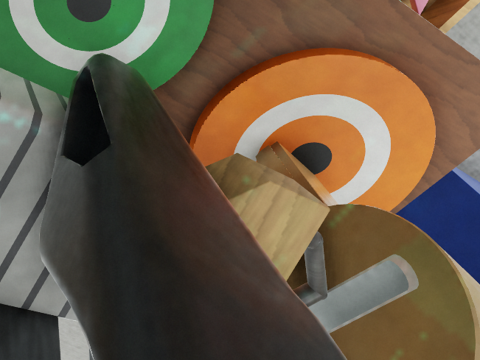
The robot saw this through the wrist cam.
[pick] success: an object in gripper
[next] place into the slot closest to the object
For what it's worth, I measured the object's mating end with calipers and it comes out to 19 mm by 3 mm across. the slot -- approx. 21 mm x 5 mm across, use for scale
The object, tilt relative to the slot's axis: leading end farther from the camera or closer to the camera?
farther

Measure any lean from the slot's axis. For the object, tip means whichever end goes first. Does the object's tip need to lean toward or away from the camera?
It needs to lean toward the camera.

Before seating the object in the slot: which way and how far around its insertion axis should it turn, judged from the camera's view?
clockwise 19°

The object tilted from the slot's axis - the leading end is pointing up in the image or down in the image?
up

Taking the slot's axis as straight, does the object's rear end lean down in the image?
yes

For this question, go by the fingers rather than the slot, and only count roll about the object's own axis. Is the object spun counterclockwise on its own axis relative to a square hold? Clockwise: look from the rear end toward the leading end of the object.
yes

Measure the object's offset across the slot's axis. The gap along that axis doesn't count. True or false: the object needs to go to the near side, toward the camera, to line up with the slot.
True

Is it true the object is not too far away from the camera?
No
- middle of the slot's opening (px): (347, 300)
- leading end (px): (322, 291)
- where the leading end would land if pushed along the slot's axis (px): (330, 297)
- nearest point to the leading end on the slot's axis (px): (340, 294)
